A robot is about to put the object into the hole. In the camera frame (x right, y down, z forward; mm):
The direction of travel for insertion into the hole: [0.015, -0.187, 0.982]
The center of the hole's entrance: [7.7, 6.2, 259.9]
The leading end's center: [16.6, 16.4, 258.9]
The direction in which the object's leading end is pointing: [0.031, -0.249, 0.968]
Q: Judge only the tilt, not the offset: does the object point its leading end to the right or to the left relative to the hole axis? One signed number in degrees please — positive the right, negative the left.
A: 1
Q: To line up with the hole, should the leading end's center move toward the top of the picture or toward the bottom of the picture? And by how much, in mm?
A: 9.8 mm up
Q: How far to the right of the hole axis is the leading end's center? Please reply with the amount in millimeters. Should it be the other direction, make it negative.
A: 9.0
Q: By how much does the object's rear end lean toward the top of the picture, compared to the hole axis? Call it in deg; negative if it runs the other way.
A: -4
